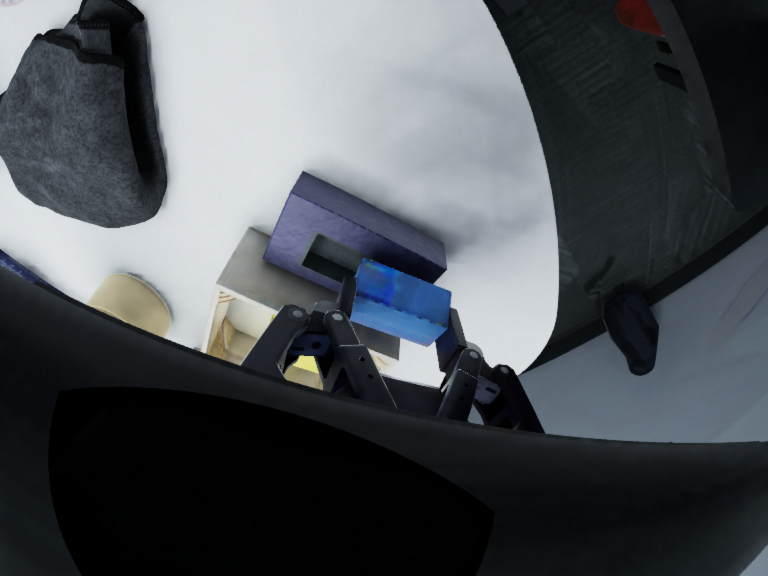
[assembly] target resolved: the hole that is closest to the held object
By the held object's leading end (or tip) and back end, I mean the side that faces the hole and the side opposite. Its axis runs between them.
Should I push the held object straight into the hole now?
No. Tilt the held object's back end 7° right and 9° towards the camera, pivoting on its leading end. Roll it 9° clockwise, as seen from its back end. Shift the held object 33 mm left and 3 mm towards the camera. Then push it straight in.
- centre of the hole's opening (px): (351, 269)
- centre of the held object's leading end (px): (401, 286)
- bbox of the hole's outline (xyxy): [300, 233, 403, 300]
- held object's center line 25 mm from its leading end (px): (394, 319)
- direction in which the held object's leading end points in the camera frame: [0.19, -0.78, 0.60]
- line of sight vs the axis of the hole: 42°
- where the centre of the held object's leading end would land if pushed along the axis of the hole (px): (401, 278)
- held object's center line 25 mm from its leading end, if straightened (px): (399, 316)
